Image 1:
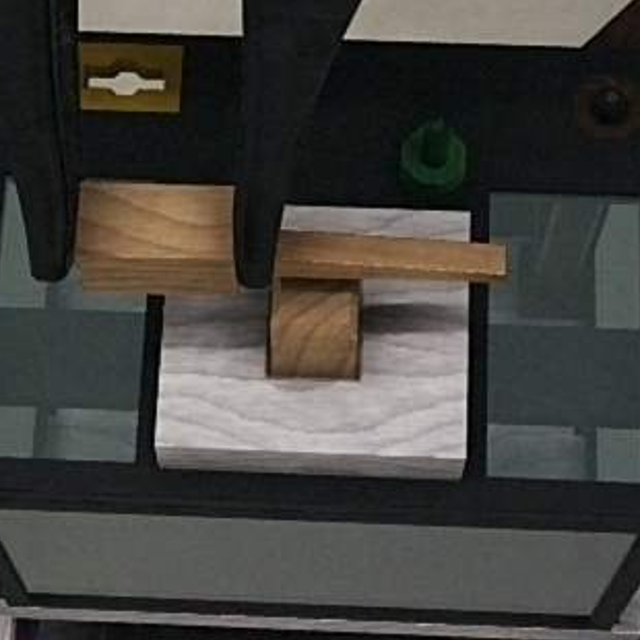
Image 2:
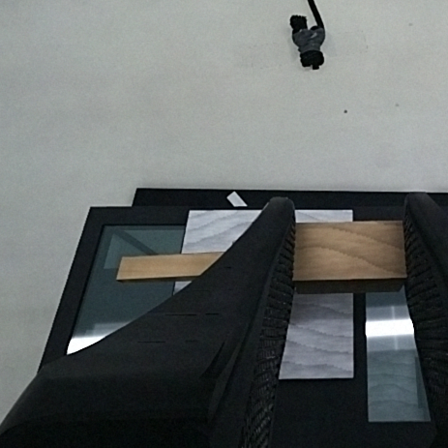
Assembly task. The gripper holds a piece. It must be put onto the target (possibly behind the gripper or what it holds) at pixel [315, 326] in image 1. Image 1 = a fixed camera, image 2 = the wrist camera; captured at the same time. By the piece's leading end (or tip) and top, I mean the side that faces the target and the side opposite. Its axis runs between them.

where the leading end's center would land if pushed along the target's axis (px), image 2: (275, 286)
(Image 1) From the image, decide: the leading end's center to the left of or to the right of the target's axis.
left
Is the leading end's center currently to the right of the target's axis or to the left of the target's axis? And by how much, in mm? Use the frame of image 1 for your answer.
left, 3.8 mm
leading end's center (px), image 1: (294, 262)
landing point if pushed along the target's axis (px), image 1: (296, 325)
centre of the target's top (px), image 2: (264, 286)
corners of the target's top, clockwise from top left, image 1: (170, 198), (472, 209), (468, 460), (152, 447)
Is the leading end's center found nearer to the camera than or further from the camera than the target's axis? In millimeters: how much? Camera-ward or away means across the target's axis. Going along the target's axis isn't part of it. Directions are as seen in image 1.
further, 0.2 mm
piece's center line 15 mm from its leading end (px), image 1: (295, 230)
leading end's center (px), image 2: (262, 268)
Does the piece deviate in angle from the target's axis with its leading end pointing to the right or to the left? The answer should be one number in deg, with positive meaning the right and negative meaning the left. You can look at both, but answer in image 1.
-0.6
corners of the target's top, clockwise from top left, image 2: (188, 209), (353, 209), (354, 379), (154, 382)
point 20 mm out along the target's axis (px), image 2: (255, 275)
